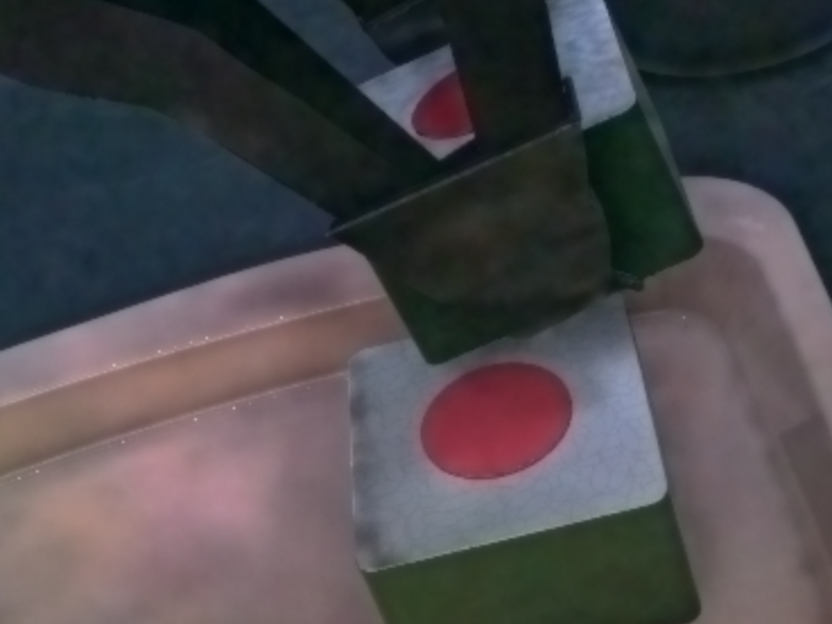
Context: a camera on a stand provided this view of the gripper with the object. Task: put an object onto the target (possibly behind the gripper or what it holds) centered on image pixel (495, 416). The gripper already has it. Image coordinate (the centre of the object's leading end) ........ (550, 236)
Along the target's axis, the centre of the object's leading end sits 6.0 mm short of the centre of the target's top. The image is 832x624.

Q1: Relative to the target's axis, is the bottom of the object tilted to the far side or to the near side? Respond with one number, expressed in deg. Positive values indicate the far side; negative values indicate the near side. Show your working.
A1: If it were straight, the object would be seen about 52° from end-on
It's seen about 60° from end-on
Its tail end leans 60 - 52 = 8° to the far side, so its bottom points to the near side
So: -8
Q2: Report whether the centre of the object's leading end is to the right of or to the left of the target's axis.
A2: right
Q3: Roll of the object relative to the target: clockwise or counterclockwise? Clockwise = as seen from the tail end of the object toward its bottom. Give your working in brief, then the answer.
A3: Across its bottom, its midline runs from (422, 292) to (682, 180)
Matched to the target, that would run from (421, 289) to (682, 182)
So it's rolled about 2° counterclockwise
So: counterclockwise
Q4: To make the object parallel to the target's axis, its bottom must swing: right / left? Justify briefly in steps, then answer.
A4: Bottom at (550, 236)
10 mm back along its center line: (518, 174)
If it were straight, that would be at (532, 175)
The difference has a component of 12.2 px left
At about 8.14 px/mm, that's 12.2 / 8.14 = 1.5 mm
Its tail end leans asin(1.5 / 10) = 9° that way, so its bottom points right
So: left
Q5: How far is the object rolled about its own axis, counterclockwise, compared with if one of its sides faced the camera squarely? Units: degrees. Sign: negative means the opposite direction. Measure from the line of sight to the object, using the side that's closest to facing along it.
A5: -8
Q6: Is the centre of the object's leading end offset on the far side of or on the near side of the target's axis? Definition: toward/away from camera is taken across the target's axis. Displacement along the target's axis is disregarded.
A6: far side
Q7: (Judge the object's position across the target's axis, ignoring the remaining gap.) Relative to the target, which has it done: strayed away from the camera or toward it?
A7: away
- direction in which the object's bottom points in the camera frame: [0.42, 0.79, 0.44]
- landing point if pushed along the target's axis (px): (561, 272)
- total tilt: 12 degrees
